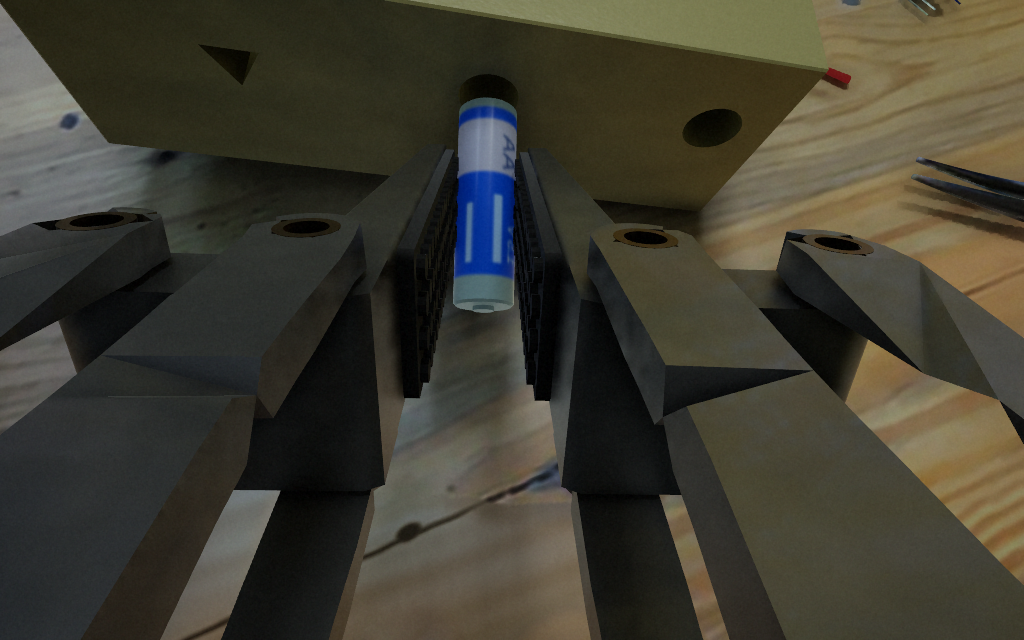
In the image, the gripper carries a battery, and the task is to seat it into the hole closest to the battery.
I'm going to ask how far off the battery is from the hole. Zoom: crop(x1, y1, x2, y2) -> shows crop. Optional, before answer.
crop(320, 40, 640, 360)
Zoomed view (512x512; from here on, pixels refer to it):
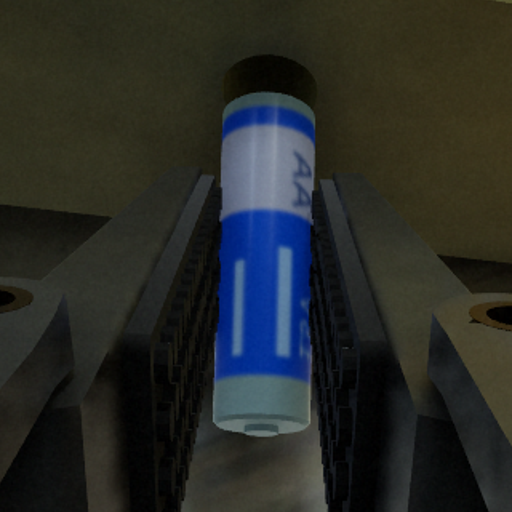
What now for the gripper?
Tilt the battery's back end 12.5 deg toward the camera, pivoting on its leading end. Then guide it straight in.
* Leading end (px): [269, 114]
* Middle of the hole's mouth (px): [269, 92]
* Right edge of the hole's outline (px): [318, 95]
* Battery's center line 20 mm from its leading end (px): [266, 240]
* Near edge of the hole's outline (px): [271, 54]
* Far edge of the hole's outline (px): [268, 125]
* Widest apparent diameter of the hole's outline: 97 px
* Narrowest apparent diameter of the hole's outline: 71 px
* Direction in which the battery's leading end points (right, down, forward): [0.02, -0.99, 0.15]
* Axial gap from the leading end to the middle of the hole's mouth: 4.0 mm
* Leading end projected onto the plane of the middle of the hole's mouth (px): [269, 93]
